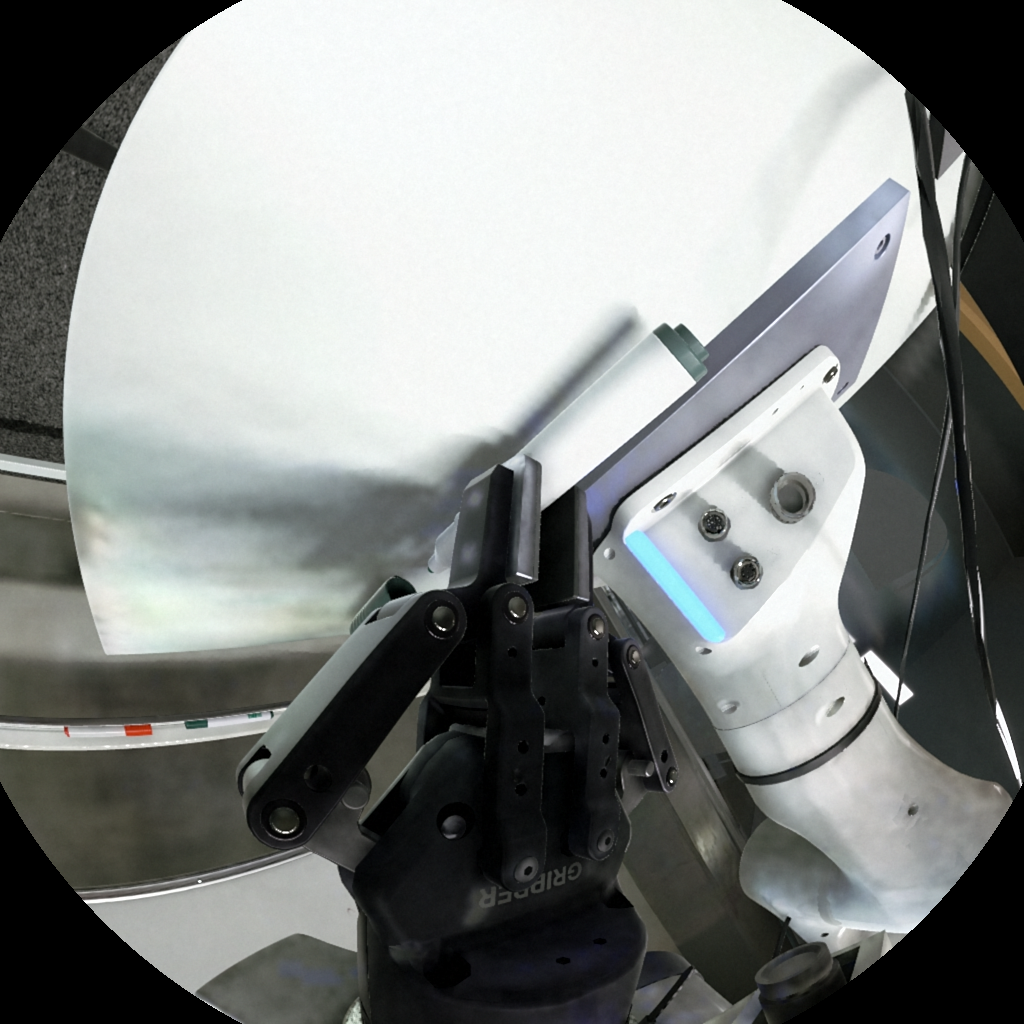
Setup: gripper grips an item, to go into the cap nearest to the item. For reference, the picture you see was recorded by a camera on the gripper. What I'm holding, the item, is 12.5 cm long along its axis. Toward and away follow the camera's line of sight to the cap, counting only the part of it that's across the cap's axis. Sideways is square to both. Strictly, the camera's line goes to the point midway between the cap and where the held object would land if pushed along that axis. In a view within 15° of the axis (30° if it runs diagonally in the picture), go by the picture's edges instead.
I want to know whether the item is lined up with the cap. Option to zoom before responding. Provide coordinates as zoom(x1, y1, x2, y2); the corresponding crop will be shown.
zoom(350, 530, 470, 650)
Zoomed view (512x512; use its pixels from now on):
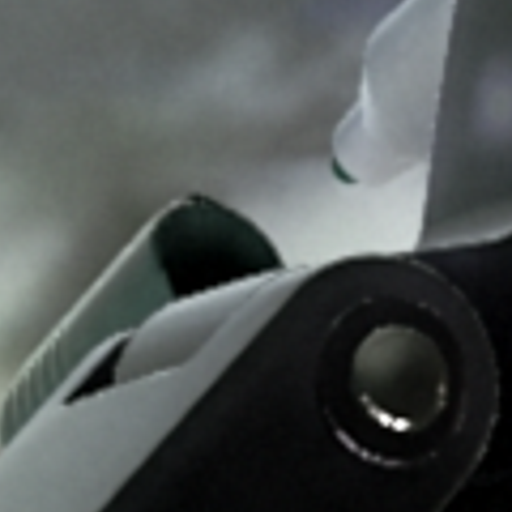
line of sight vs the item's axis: 43°
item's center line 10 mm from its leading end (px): (398, 123)
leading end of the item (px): (342, 173)

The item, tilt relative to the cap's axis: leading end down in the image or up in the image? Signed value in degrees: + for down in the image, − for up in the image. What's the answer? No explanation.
-2
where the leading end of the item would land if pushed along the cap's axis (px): (223, 292)
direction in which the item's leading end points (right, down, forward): [-0.64, 0.55, 0.53]
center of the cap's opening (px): (223, 267)

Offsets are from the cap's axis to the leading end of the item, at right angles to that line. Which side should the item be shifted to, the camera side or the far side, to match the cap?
The far side, 3 mm.

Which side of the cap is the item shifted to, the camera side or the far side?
The camera side, 3 mm.

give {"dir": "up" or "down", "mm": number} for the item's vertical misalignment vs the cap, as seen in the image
{"dir": "down", "mm": 2}
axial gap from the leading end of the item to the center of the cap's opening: 23 mm
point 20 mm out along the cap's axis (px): (323, 165)
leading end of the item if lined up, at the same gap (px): (340, 147)

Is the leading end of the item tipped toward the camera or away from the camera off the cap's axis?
away

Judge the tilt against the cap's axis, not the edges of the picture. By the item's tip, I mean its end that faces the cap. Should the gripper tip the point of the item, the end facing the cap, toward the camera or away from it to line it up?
Toward the camera
